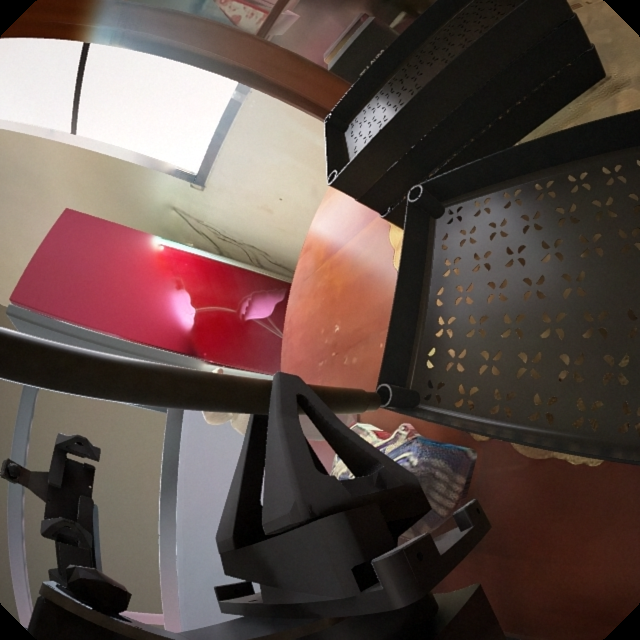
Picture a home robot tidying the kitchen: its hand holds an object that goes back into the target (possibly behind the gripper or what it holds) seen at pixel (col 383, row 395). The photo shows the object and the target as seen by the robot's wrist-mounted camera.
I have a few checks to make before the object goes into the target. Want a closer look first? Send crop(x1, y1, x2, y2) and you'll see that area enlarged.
crop(310, 340, 420, 450)
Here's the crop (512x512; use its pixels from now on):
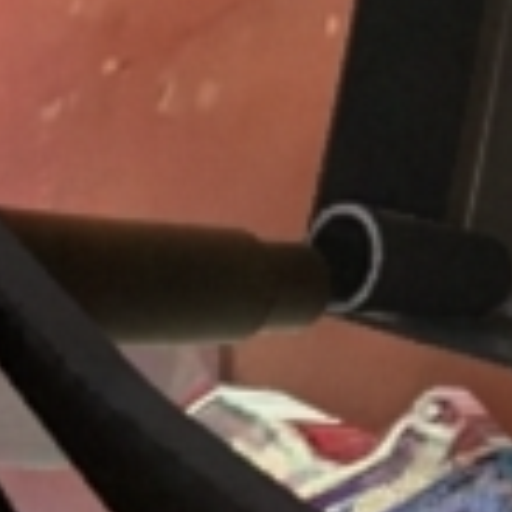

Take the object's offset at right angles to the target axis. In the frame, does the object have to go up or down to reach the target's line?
It has to go up in the frame.

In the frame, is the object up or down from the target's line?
It's down from the line in the frame.
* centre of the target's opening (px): (339,259)

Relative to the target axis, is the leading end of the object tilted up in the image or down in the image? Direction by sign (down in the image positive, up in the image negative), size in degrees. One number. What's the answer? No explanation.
-4

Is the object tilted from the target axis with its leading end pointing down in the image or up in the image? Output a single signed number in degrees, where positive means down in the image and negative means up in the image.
-4
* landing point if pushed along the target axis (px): (340,291)
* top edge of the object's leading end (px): (301,241)
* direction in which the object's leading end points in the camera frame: [0.69, 0.22, 0.69]
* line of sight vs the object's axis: 33 deg
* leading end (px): (295,286)

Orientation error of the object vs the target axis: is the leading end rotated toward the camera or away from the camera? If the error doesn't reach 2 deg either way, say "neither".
away

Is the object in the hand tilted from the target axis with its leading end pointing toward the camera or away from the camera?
away
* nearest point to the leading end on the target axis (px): (295,252)
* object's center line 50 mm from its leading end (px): (68,280)
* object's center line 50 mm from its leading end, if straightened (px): (11,243)
